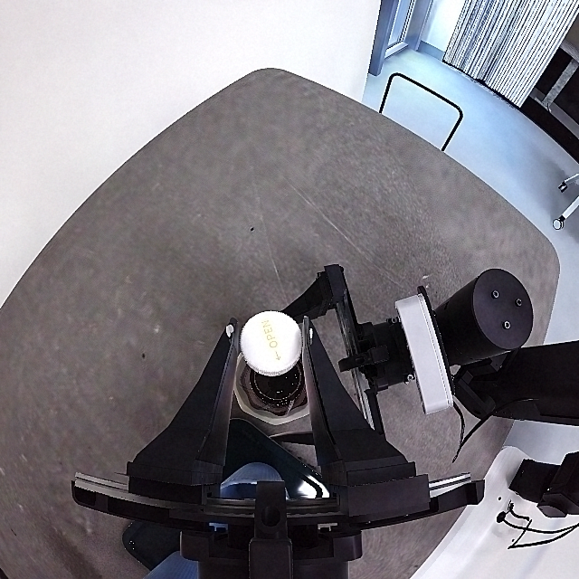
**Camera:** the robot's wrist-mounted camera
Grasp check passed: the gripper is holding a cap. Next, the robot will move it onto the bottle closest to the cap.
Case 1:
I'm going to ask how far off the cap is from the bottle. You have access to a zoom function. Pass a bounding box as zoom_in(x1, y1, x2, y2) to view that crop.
zoom_in(180, 280, 350, 450)
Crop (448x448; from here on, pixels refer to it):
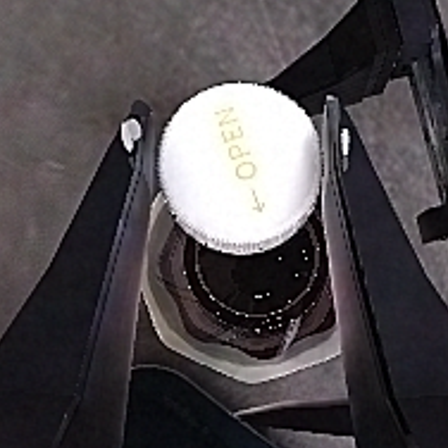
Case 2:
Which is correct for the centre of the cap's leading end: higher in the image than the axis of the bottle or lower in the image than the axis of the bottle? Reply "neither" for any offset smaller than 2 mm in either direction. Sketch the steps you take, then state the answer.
Leading end at (241,178), bottle at (256,254)
Gap along the axis ≈ 2.9 mm
Pushed straight on, it lands at (241,180)
Its miss has a component of 74.4 px toward the top of the picture
Scale that way ≈ 5.03 px/mm
Offset = 74.4 / 5.03 = 14.8 mm
Answer: Higher
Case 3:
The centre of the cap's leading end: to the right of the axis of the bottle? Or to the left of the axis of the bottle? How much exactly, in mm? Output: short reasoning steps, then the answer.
Leading end at (241,178), bottle at (256,254)
Gap along the axis ≈ 2.9 mm
Pushed straight on, it lands at (241,180)
Its miss has a component of 16.0 px left
Scale that way ≈ 5.1 px/mm
Offset = 16.0 / 5.1 = 3.1 mm
Answer: Left, 3.1 mm
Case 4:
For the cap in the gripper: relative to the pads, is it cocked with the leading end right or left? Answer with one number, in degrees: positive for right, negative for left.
0
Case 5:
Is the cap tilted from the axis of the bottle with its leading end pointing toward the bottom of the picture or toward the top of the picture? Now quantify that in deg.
Down, 4°
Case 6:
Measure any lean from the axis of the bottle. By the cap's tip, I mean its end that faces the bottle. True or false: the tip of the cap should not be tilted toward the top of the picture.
False
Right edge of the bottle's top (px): (320,254)
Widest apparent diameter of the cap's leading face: 154 px
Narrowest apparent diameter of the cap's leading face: 149 px
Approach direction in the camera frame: [-0.04, 0.32, 0.95]
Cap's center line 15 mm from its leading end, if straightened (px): (239,167)
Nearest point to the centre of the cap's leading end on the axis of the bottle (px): (256,254)
